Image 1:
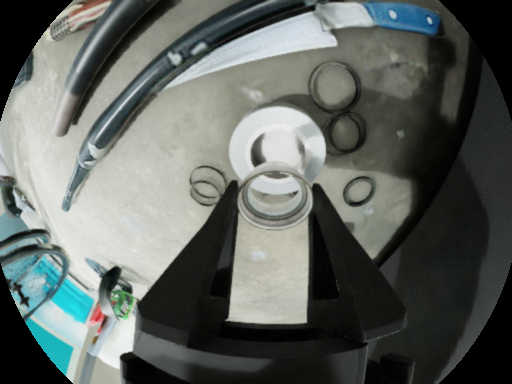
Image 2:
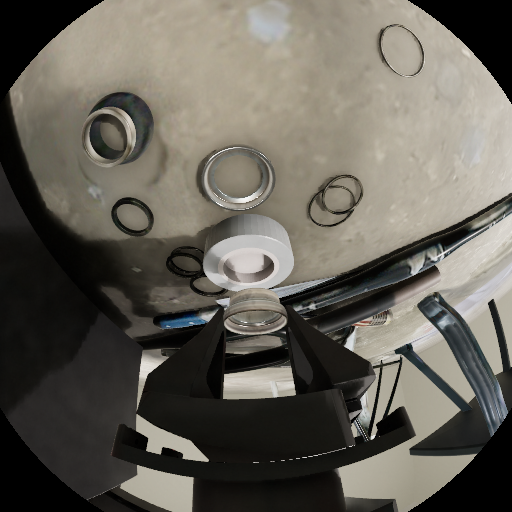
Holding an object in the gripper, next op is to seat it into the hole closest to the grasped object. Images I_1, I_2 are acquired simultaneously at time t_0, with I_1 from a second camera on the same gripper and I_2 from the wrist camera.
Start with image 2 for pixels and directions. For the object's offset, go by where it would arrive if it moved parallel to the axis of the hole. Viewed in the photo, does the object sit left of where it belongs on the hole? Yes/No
No
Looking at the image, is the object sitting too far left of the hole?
No
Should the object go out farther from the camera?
Yes
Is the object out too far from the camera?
No
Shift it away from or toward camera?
Away
